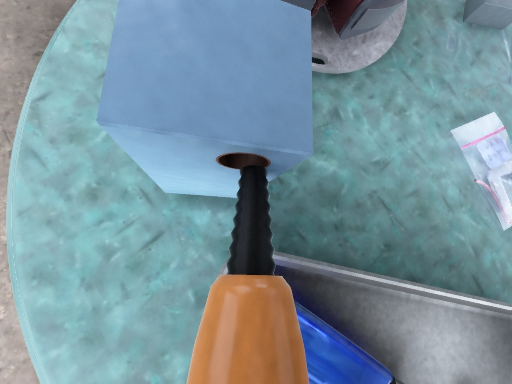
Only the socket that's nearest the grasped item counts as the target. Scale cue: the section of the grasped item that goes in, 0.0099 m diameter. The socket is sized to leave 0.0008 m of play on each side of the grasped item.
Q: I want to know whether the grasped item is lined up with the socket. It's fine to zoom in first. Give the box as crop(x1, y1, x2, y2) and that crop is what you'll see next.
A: crop(110, 150, 340, 380)
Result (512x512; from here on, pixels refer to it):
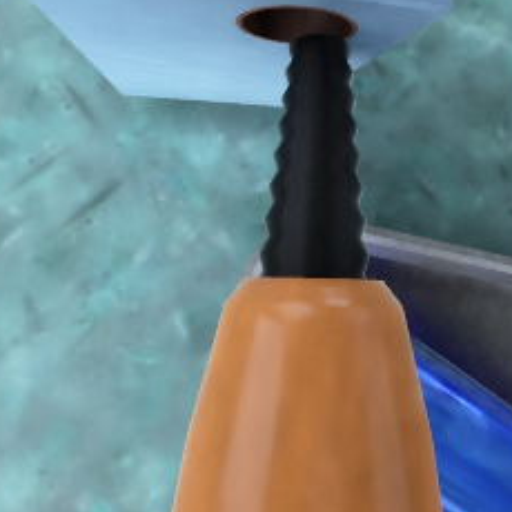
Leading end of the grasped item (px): (320, 45)
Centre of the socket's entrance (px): (297, 27)
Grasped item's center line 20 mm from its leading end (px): (314, 238)
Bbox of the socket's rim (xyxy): [240, 7, 352, 43]
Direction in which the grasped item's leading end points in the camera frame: [0.02, -0.92, 0.39]
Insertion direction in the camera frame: [0.04, -0.98, 0.17]
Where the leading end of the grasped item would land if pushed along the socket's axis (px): (320, 35)

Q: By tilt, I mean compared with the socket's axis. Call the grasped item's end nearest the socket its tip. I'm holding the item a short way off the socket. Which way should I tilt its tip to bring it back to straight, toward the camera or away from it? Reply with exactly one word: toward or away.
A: toward

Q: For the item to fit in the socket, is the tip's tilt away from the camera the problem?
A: Yes

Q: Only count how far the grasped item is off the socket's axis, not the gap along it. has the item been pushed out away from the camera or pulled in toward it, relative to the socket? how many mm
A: pushed out away from the camera, 2.5 mm

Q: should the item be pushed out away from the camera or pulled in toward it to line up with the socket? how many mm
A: pulled in toward the camera, 2.5 mm
